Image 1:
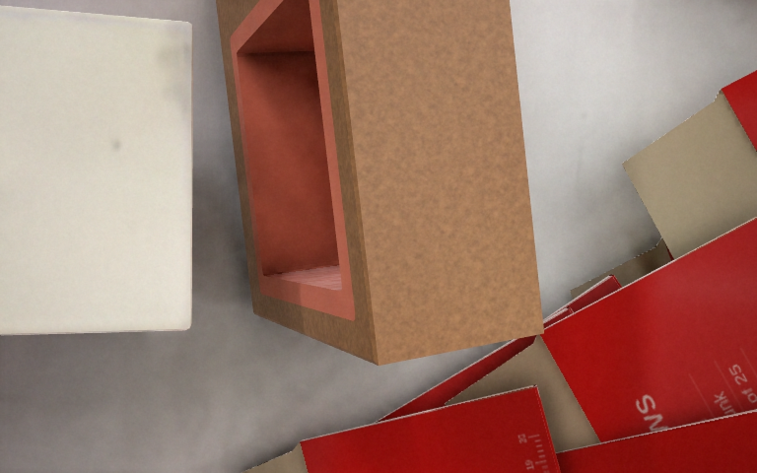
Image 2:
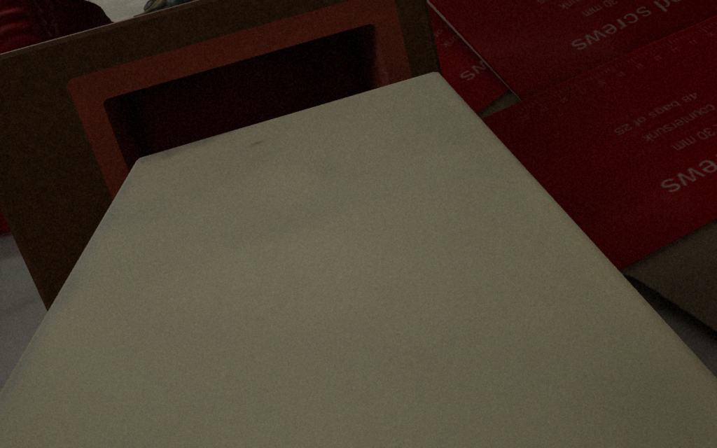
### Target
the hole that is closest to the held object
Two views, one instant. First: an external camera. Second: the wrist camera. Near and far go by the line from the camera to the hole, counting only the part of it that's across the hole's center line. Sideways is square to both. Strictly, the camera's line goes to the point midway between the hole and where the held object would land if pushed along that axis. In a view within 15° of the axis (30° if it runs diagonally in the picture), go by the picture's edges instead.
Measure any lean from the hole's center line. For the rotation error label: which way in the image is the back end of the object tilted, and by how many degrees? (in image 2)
Left, 8°
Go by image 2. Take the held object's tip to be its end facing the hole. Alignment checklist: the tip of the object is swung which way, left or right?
right
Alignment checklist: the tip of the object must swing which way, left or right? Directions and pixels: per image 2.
left
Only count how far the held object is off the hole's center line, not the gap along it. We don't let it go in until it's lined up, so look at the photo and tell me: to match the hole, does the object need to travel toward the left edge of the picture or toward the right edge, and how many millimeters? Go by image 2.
Toward the left edge, 6.3 mm
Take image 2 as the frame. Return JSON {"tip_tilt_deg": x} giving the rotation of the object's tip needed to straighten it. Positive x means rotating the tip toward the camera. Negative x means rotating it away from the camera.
{"tip_tilt_deg": -4}
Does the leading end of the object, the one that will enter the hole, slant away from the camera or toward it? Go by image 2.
toward
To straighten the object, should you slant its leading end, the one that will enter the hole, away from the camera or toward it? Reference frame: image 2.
away
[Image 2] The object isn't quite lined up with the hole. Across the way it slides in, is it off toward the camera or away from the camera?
away
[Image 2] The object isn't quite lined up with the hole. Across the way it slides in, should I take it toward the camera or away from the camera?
toward
